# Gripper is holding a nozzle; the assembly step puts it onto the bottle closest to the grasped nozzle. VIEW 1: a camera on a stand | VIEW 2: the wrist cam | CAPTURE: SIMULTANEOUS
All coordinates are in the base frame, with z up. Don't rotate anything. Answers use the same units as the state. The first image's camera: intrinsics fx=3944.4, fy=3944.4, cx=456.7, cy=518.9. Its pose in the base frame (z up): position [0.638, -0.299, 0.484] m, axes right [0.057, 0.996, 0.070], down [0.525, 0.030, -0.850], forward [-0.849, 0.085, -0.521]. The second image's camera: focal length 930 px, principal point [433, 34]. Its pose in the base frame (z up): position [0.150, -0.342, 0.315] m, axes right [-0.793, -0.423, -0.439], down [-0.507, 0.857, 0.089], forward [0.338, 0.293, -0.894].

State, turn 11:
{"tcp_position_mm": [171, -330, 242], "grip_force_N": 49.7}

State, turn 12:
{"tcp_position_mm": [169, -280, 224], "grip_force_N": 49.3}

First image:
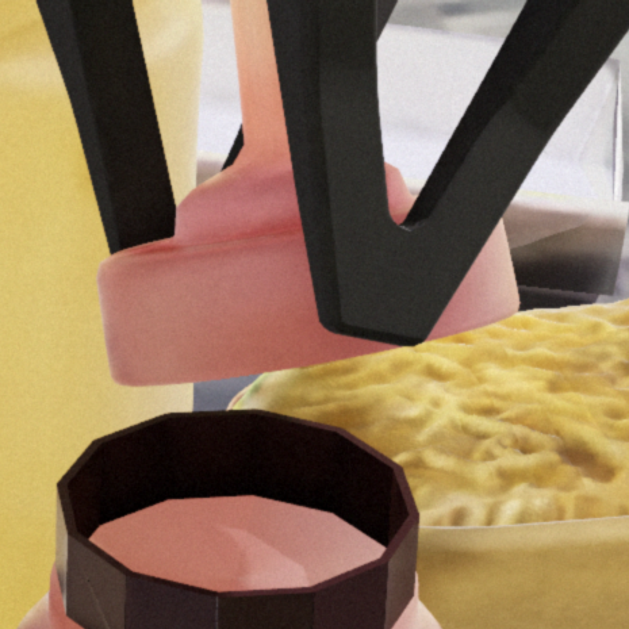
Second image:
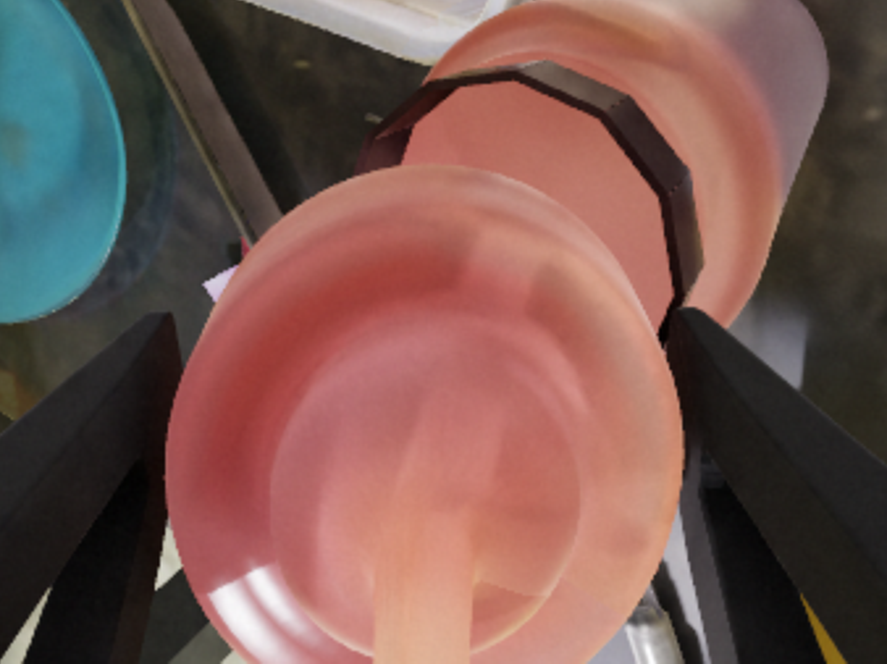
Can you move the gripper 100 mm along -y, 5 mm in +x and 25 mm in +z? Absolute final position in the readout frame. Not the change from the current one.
[174, -380, 249]
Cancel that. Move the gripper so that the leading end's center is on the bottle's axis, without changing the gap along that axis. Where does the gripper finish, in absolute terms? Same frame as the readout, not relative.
[174, -290, 224]
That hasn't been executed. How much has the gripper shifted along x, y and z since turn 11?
[-2, 50, -18]
